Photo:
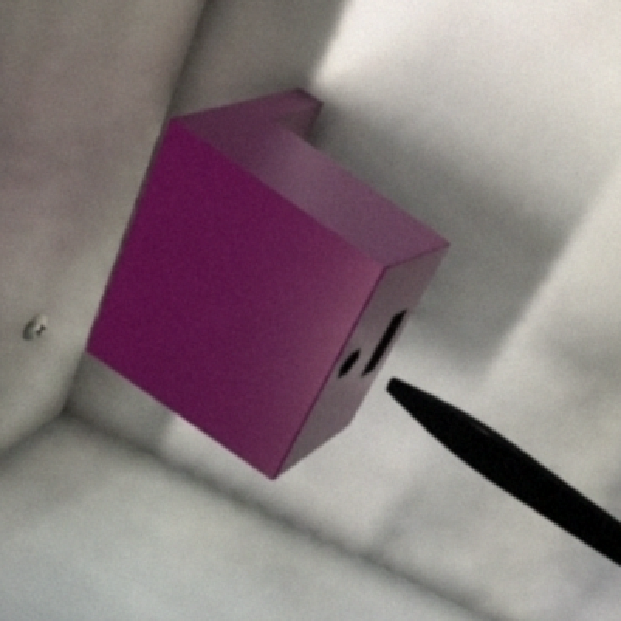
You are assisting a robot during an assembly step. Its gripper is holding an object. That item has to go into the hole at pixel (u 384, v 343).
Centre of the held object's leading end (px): [388, 383]
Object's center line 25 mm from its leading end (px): [474, 441]
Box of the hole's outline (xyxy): [360, 310, 407, 377]
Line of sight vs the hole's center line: 76 deg
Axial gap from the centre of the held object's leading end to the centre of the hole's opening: 6.8 mm
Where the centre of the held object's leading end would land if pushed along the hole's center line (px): [365, 366]
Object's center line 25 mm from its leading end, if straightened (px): [474, 442]
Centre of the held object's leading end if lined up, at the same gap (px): [407, 359]
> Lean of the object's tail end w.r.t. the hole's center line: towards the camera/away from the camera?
Towards
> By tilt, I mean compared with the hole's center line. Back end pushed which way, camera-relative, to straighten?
Away from the camera.
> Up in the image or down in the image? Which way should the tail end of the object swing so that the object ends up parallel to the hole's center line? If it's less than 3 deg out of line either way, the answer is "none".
none
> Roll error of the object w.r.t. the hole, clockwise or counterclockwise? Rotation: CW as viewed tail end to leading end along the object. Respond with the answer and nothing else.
Counterclockwise
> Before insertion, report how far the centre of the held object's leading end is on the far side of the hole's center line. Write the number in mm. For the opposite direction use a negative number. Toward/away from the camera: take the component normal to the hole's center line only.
-0.7
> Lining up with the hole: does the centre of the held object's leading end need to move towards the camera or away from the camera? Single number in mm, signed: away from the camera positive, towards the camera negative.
+0.7
